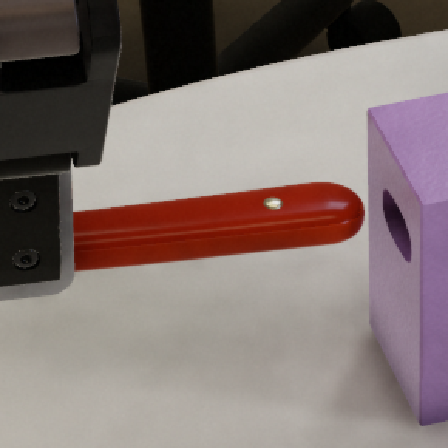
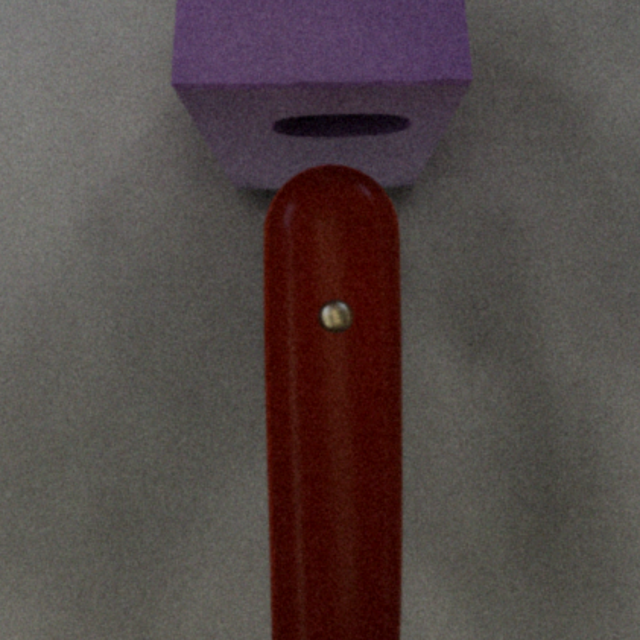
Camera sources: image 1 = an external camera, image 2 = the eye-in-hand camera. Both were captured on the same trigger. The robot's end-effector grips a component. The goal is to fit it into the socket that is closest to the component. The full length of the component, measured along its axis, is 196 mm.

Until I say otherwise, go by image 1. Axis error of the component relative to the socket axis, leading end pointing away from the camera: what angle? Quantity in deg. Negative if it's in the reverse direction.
1.9
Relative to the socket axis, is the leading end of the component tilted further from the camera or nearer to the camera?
further
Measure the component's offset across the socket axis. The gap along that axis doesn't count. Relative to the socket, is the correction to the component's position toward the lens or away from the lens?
Away from the lens
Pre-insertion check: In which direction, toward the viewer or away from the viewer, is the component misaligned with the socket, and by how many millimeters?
Toward the viewer, 2.0 mm
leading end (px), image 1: (362, 207)
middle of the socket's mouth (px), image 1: (396, 225)
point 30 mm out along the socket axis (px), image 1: (262, 253)
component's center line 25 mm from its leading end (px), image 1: (249, 224)
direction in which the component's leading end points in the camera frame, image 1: [0.96, -0.14, 0.24]
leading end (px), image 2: (330, 166)
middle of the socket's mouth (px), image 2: (341, 126)
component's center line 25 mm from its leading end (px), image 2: (334, 359)
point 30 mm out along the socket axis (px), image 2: (348, 341)
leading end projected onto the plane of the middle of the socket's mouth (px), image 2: (329, 115)
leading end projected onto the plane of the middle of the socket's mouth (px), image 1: (394, 201)
